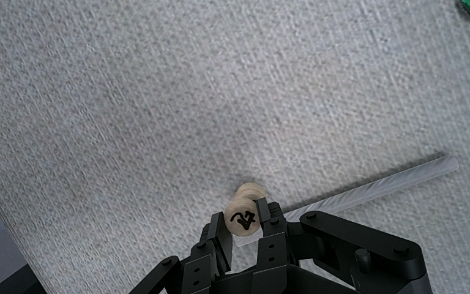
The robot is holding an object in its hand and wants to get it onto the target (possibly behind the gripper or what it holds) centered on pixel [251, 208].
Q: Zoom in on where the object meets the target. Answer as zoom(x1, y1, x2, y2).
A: zoom(200, 170, 300, 270)
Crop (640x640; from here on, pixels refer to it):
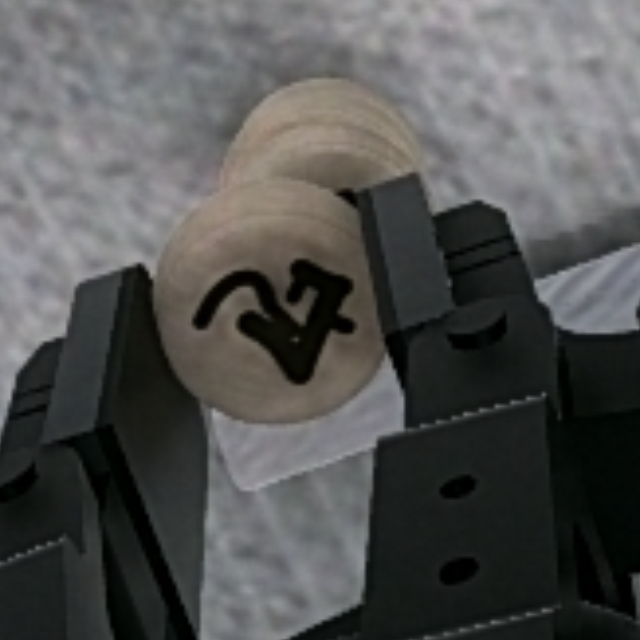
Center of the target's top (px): x=330, y=247
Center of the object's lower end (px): x=273, y=275
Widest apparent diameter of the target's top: 203 px
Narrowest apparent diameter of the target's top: 194 px
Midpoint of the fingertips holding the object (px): x=281, y=337
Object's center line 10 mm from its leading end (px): x=276, y=321
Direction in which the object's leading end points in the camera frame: [-0.01, -0.26, 0.97]
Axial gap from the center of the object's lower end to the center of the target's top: 16.3 mm
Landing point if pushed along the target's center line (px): x=274, y=224
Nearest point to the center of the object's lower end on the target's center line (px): x=333, y=299
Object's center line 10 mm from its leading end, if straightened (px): x=271, y=310
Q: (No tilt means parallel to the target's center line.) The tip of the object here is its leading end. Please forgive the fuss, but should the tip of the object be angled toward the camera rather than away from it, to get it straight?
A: No
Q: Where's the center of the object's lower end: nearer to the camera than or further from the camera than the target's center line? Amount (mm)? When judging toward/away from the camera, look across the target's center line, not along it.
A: 2.7 mm nearer
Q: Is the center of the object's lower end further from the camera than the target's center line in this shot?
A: No
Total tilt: 7°
